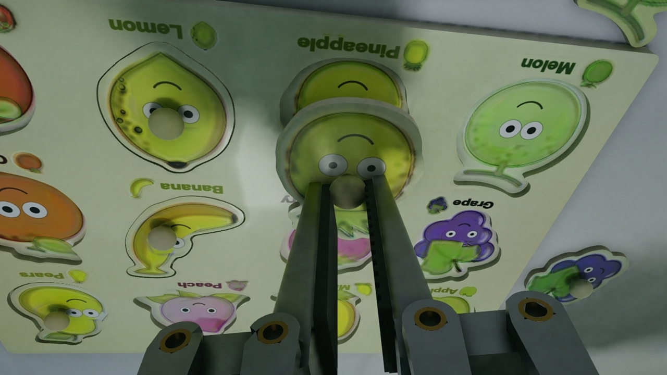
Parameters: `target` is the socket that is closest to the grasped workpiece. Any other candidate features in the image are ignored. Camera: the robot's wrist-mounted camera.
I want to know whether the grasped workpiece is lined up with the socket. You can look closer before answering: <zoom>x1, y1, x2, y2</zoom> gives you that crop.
<zoom>120, 0, 480, 360</zoom>
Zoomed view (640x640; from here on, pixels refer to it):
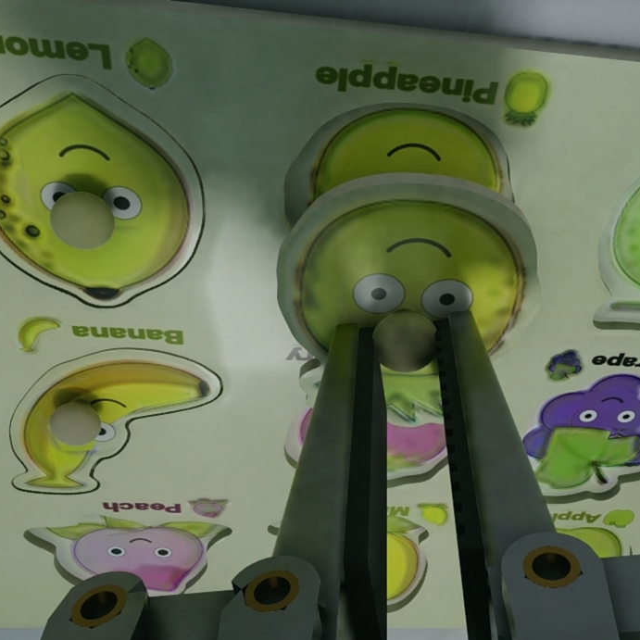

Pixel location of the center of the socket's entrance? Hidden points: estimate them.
(395, 235)

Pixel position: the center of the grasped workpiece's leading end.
(406, 311)

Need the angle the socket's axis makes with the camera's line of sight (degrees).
34.8

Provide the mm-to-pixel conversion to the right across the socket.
4.4

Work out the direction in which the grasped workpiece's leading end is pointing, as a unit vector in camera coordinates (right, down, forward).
[-0.01, -0.68, 0.73]

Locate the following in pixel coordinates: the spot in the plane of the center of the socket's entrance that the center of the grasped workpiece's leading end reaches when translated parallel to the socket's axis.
(395, 227)

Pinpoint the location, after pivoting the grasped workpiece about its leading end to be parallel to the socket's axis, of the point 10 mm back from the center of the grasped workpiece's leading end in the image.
(410, 345)

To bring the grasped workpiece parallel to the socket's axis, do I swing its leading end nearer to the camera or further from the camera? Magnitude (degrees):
1.0° further

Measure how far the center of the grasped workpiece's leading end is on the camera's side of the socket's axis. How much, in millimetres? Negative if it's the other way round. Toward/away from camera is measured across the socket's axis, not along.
2

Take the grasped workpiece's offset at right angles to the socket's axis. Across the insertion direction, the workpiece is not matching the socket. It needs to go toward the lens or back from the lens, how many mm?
Back from the lens, 2 mm.

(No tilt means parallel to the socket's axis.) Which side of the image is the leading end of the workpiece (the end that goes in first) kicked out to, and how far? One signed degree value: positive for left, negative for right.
-2.5°

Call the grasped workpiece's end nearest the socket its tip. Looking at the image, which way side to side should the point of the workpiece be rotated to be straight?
Left
